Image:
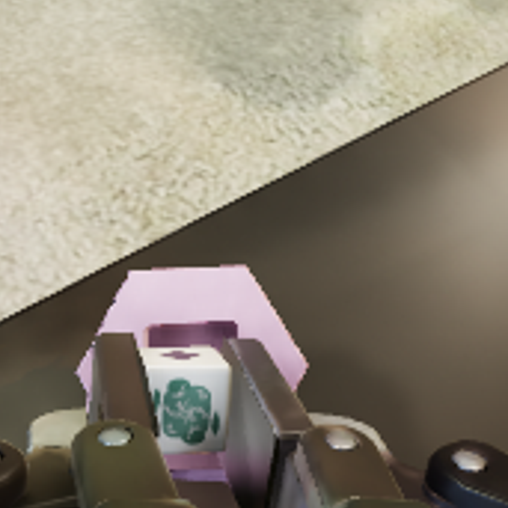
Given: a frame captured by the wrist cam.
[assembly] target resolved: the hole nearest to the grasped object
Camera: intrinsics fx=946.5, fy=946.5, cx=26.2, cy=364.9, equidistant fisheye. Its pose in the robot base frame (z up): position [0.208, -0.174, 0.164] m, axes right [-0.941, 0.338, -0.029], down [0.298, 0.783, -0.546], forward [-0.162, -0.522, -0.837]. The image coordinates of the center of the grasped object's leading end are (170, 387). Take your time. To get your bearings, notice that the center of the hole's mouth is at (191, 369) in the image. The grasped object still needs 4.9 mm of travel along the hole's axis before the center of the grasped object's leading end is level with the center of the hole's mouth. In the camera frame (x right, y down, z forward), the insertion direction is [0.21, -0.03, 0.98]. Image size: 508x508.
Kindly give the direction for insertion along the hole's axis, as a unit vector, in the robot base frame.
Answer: [-0.37, -0.46, -0.81]
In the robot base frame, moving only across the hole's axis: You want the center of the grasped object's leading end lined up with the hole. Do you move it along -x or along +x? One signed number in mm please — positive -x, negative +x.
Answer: 4.2
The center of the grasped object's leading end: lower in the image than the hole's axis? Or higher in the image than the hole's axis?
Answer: lower
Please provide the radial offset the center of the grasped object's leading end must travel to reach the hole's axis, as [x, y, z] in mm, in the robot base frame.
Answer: [-4.2, -0.9, 2.4]
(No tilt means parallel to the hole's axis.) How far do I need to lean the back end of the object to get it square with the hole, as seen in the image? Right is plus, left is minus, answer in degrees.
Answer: -12°
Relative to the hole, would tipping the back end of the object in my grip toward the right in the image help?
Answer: No
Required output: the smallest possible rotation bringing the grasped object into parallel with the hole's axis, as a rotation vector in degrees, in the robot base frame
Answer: [15, 4, -9]
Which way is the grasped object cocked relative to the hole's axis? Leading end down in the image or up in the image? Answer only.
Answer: up
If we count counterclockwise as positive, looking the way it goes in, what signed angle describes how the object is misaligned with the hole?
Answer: -4°
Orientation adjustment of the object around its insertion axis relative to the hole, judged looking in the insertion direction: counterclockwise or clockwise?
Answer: counterclockwise
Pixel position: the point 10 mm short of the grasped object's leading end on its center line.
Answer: (179, 402)
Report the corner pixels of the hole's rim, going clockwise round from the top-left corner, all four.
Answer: (142, 323), (237, 319), (240, 416), (146, 419)
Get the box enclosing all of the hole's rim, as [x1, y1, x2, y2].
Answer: [142, 319, 240, 419]
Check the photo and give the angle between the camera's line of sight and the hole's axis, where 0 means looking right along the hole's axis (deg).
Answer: 3
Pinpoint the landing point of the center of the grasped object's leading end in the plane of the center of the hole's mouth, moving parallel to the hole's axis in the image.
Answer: (172, 386)
